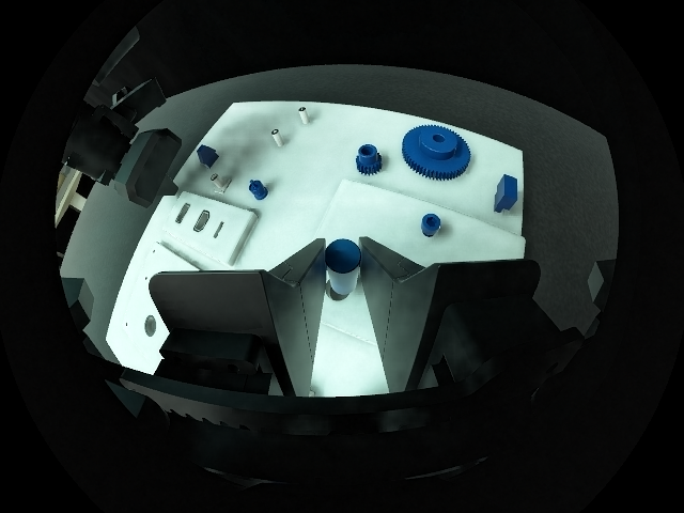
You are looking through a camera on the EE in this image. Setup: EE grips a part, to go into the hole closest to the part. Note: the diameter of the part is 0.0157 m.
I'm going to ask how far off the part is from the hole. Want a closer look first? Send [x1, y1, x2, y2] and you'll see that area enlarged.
[280, 200, 390, 310]
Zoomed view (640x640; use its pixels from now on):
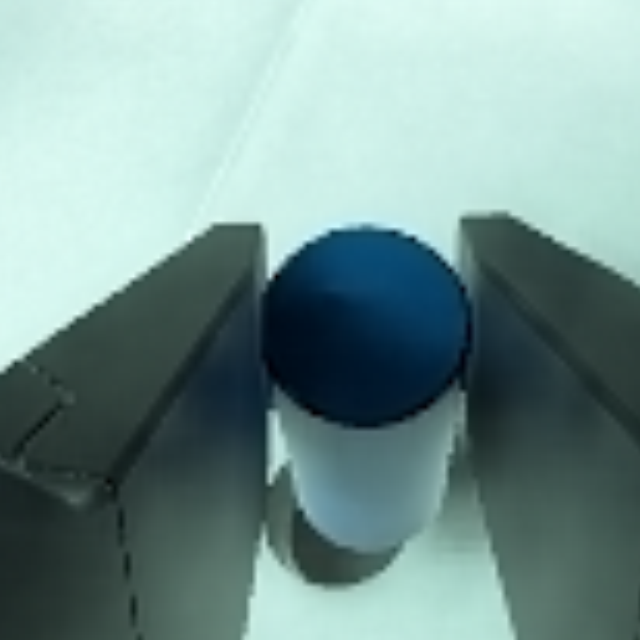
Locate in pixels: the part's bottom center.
(370, 479)
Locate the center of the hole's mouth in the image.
(336, 512)
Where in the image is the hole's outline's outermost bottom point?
(336, 587)
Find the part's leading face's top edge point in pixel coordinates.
(370, 408)
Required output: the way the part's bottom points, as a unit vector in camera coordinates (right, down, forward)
[0.01, 0.33, 0.94]
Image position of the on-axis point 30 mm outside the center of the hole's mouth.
(277, 447)
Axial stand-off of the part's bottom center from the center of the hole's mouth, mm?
Can't tell exactly from this far: roughly 0 to 16 mm. A closer look would settle it.
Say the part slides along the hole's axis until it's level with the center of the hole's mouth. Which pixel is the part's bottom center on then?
(381, 495)
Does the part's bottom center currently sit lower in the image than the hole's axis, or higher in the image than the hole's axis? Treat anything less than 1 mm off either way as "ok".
Higher
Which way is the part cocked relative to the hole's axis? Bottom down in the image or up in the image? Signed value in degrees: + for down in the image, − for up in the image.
0
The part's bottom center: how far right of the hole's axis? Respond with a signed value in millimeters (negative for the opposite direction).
5.1
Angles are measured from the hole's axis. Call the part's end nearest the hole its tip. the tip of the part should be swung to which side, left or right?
right
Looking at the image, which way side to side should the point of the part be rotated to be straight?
Right
